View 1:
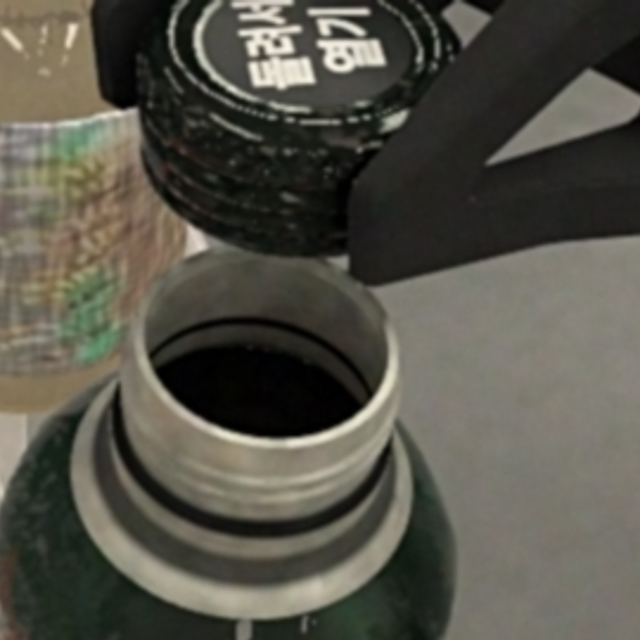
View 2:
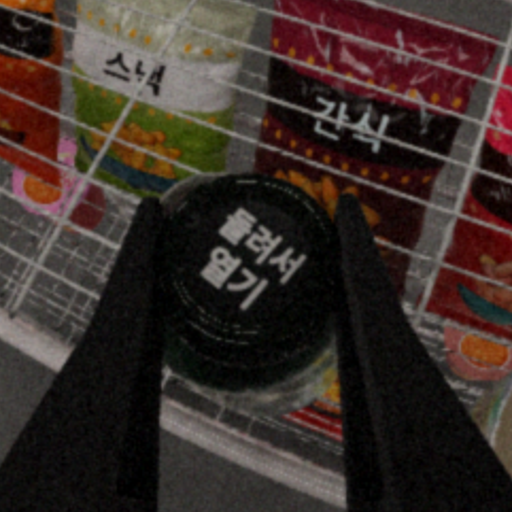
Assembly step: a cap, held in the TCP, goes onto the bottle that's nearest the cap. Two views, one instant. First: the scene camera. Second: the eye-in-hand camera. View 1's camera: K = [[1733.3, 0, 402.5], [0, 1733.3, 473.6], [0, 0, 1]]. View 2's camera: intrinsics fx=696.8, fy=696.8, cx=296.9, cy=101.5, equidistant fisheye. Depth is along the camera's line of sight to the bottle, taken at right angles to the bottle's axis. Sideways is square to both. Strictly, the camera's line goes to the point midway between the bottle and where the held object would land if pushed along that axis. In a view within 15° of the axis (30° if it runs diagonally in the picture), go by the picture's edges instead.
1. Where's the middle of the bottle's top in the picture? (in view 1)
x=268, y=339

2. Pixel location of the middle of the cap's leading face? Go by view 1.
x=299, y=155

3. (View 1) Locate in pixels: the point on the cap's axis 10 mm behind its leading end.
x=304, y=86

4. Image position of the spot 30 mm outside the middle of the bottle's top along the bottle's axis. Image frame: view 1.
x=304, y=154

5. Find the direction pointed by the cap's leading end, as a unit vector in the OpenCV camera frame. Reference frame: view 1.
[-0.09, 0.66, 0.74]

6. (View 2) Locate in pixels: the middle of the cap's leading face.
x=248, y=280

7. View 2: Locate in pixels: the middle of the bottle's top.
x=209, y=231

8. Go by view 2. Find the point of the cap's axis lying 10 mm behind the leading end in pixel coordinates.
x=247, y=267

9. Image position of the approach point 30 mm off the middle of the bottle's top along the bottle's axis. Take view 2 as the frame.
x=181, y=181

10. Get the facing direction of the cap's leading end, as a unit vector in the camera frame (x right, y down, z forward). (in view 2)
[-0.06, 0.49, 0.87]

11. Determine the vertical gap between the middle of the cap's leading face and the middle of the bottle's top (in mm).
12

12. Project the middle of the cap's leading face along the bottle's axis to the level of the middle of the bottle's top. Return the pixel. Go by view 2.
x=255, y=294

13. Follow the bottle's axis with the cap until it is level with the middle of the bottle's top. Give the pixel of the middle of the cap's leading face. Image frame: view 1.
x=286, y=227

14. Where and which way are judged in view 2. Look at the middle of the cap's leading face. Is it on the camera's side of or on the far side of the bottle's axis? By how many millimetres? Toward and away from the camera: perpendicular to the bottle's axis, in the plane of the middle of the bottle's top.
19 mm to the camera's side

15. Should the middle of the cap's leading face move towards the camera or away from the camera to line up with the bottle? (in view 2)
Away

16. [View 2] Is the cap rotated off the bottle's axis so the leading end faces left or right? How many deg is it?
6.2 degrees left

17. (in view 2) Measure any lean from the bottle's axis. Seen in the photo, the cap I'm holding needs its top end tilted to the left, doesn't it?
Yes

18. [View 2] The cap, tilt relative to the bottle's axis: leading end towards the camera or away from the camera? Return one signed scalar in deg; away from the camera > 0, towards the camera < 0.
3.9

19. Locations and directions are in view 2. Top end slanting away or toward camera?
toward

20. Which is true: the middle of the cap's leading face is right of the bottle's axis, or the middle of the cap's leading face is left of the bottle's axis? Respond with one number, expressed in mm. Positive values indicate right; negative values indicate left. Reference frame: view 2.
2

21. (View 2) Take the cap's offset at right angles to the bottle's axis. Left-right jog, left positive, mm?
2 mm
